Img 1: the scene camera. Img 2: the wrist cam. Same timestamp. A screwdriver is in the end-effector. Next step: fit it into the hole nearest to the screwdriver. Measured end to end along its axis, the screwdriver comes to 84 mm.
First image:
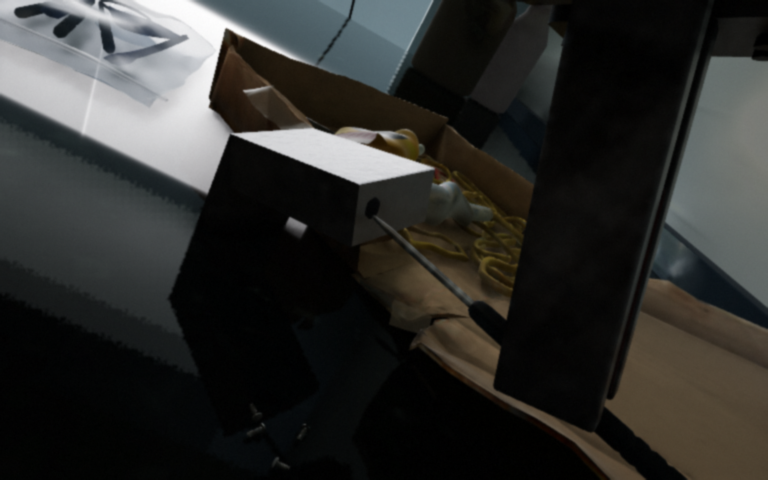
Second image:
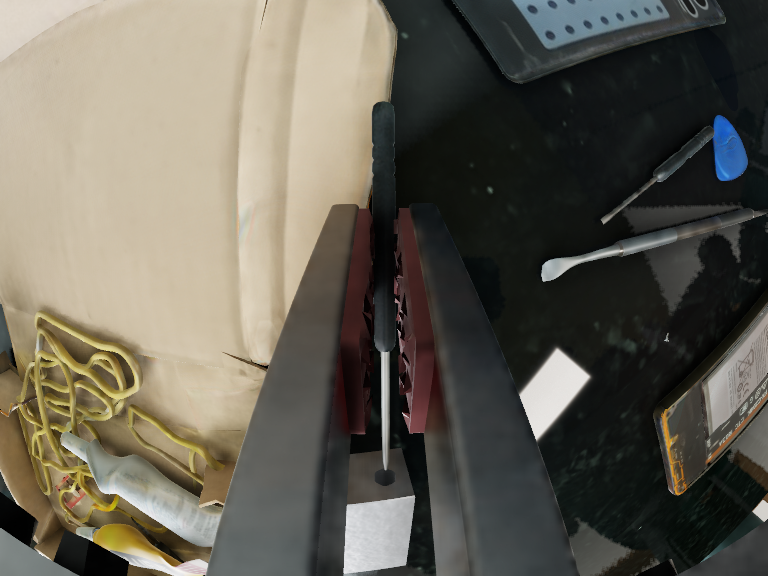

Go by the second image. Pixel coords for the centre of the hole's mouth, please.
(385, 477)
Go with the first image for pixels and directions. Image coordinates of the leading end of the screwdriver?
(373, 216)
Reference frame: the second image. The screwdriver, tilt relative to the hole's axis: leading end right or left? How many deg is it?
1 degree right
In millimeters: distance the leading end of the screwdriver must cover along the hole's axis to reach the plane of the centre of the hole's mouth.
1 mm
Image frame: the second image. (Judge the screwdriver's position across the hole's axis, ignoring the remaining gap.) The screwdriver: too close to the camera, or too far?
Too far
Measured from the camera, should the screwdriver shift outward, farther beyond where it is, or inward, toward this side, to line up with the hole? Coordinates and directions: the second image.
Inward
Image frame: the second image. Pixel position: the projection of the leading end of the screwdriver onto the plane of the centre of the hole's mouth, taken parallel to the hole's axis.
(386, 471)
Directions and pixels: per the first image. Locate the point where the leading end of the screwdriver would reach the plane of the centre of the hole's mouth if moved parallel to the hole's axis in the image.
(370, 215)
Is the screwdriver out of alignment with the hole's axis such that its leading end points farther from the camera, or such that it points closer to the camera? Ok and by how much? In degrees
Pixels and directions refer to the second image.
17 degrees closer
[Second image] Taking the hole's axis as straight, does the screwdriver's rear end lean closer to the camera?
no
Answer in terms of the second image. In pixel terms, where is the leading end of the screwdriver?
(386, 469)
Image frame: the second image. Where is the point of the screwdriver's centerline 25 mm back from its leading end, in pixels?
(385, 379)
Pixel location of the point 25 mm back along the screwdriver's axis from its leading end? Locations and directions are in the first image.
(449, 284)
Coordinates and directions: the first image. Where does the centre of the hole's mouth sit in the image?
(372, 208)
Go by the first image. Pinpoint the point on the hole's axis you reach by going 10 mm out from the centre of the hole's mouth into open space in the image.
(405, 222)
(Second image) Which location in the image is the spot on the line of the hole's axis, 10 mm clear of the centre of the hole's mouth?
(385, 453)
